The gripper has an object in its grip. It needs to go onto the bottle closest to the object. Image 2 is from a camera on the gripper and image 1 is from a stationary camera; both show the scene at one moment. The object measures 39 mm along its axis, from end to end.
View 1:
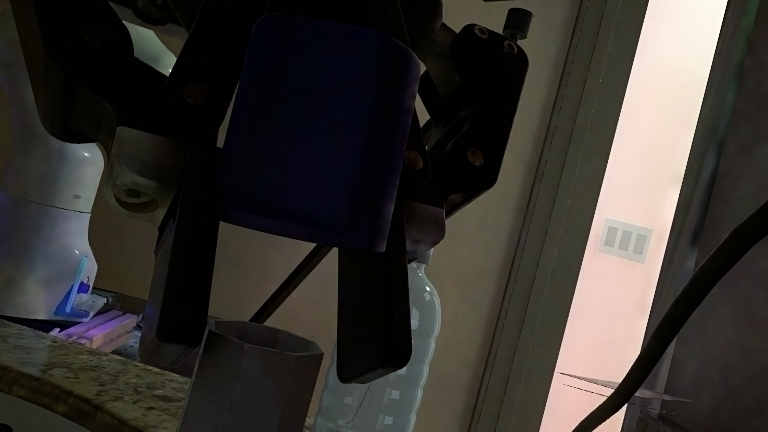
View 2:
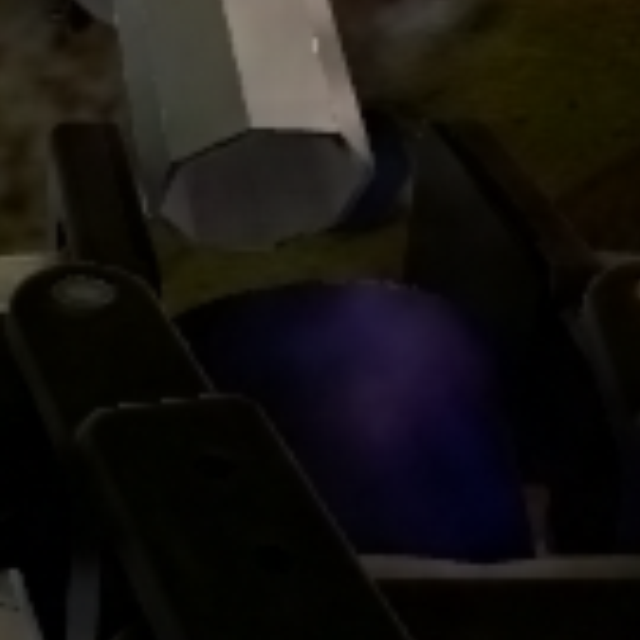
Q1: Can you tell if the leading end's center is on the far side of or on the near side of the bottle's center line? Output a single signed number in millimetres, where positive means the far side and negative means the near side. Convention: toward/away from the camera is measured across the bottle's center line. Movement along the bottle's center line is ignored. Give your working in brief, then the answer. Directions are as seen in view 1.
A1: View 1: leading end at [297, 233], bottle at [266, 336]
View 2: leading end at [304, 368], bottle at [261, 192]
Let g be the gap along the axis, d the offset away from view 1's camera, and s the offset to the right in view 1
s ≈ 0.4 mm
In view 1 it looks 20.4 mm out along the axis: 0.98 g + 0.19 d = 20.4
In view 2 it looks 17.5 mm out along the axis: 0.84 g - 0.45 d + 0.31 s = 17.5
Solving: g = 20.8 mm, d = 0.2 mm
Answer: 0.2
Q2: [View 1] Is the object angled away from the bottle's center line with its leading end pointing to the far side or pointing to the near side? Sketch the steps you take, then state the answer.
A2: If it were straight, the object would be seen about 89° from end-on
It's seen about 87° from end-on
Its rear end leans 89 - 87 = 2° to the near side, so its leading end points to the far side
Answer: far side
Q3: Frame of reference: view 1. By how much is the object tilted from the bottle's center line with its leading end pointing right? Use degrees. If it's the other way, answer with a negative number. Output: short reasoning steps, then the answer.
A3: Leading end at [297, 233]
30 mm back along its center line: [330, 85]
If it were straight, that would be at [338, 89]
The difference has a component of 8.7 px left
At about 5.08 px/mm, that's 8.7 / 5.08 = 1.7 mm
Its rear end leans asin(1.7 / 30) = 3° that way, so its leading end points right
Answer: 3
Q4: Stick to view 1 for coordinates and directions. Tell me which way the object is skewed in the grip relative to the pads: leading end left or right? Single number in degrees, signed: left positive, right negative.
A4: -1
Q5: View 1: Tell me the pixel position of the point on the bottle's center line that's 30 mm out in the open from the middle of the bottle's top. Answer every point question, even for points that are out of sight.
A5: [308, 188]
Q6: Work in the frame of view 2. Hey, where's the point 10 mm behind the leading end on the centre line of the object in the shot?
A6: [317, 466]
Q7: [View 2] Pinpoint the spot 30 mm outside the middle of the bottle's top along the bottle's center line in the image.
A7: [319, 457]
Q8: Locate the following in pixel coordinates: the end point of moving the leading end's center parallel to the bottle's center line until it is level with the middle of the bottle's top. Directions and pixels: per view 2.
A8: [265, 192]
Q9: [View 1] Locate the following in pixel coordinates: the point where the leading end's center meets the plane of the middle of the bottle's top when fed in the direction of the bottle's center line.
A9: [268, 336]
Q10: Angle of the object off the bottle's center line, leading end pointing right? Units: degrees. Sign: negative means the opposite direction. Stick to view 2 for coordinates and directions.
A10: 4
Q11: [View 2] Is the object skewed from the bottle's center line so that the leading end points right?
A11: yes
